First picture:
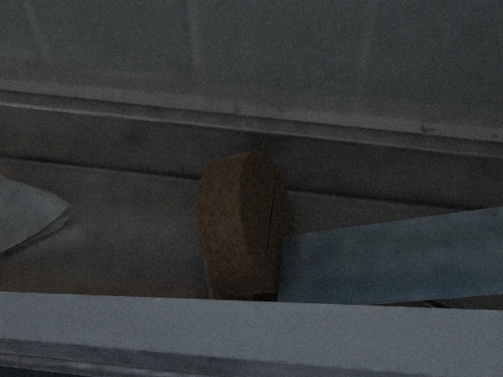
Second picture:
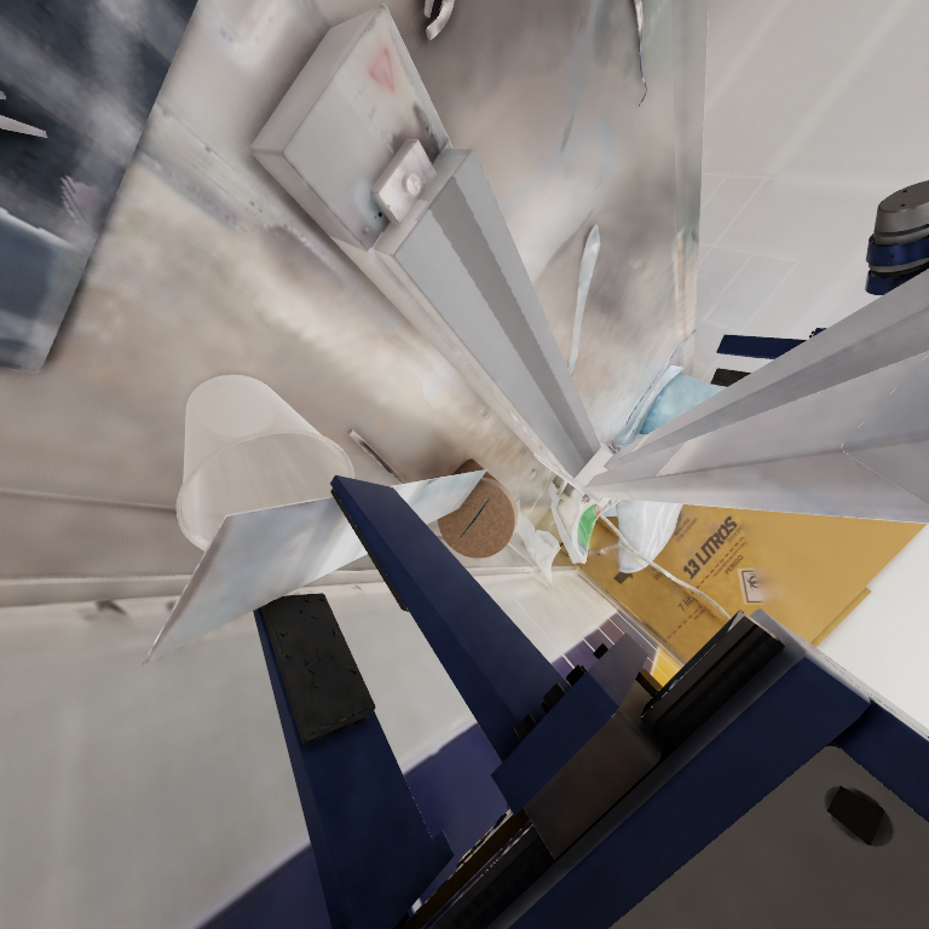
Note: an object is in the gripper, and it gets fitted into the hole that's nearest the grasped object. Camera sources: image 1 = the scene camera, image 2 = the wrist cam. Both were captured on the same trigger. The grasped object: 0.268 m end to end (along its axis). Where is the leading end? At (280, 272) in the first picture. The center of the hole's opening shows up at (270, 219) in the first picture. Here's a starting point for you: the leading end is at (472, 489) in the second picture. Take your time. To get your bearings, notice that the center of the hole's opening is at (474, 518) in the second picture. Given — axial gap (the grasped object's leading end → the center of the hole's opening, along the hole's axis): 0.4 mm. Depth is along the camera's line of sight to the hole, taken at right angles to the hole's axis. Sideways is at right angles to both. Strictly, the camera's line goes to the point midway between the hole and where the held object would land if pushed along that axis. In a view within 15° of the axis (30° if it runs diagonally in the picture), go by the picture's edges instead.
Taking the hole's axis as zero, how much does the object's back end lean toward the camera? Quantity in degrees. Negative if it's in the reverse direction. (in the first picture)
-1
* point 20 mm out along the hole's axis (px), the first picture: (303, 214)
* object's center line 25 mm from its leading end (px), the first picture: (322, 267)
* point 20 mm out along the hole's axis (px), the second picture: (469, 522)
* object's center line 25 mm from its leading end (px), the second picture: (465, 491)
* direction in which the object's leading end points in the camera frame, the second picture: [0.29, -0.02, 0.96]
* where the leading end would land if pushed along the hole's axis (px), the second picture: (473, 489)
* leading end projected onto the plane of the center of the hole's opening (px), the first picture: (279, 272)
